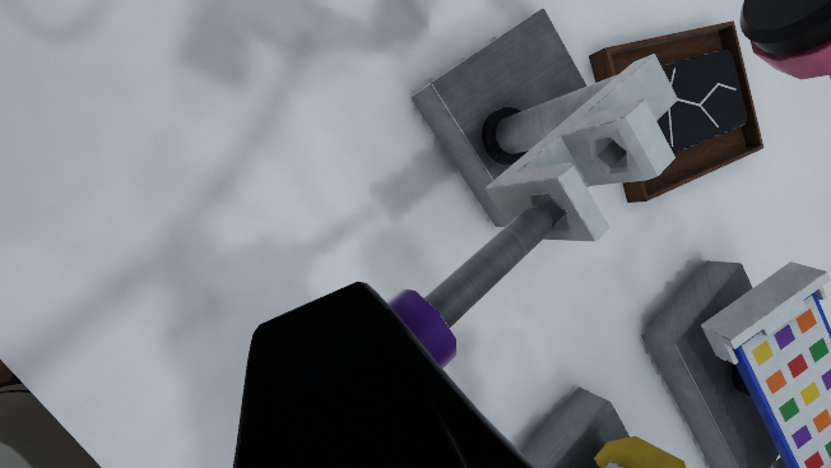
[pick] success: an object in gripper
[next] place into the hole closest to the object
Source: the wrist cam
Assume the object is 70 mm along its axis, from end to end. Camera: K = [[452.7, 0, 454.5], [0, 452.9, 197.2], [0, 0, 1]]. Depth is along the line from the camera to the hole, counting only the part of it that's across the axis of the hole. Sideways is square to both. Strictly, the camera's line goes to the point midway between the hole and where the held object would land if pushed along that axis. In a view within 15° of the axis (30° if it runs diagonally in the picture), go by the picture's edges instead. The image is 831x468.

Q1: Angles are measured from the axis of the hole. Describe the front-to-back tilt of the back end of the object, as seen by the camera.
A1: Leaning toward the camera

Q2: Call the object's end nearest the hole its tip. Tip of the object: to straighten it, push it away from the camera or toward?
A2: Toward

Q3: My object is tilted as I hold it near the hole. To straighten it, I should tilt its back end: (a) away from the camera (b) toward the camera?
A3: a
